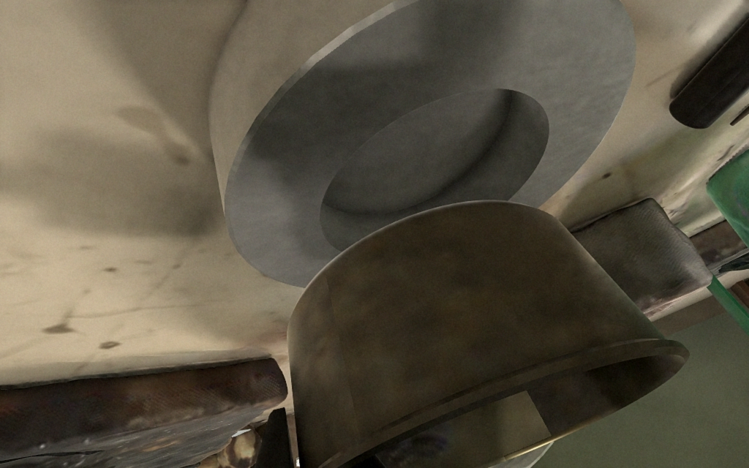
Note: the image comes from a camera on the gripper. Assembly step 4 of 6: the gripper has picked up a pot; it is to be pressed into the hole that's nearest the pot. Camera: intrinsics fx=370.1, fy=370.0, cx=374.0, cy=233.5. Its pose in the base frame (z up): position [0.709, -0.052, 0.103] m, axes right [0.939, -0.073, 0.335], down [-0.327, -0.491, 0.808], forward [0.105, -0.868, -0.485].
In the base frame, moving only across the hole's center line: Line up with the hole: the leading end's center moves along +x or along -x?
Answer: +x
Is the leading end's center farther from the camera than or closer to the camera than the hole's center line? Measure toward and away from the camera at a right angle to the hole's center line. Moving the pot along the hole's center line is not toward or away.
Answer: closer
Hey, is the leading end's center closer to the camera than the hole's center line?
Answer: yes
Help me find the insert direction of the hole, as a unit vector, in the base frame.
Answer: [0.00, 0.00, -1.00]
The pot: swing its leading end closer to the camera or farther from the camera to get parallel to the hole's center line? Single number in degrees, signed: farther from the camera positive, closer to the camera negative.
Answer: -10.6
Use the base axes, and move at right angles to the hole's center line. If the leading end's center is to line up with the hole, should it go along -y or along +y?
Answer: -y
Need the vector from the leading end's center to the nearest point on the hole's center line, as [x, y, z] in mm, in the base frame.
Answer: [18.4, -3.2, 0.0]
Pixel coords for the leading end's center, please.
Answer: (427, 299)
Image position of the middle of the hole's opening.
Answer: (435, 193)
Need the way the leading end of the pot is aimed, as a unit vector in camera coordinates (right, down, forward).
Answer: [-0.27, -0.72, 0.64]
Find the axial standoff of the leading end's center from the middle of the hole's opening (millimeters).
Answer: 35
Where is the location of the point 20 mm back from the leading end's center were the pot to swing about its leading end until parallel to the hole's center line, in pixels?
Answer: (459, 367)
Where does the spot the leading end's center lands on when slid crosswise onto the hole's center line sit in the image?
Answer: (484, 281)
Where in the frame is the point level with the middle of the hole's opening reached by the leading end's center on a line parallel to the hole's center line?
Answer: (385, 205)
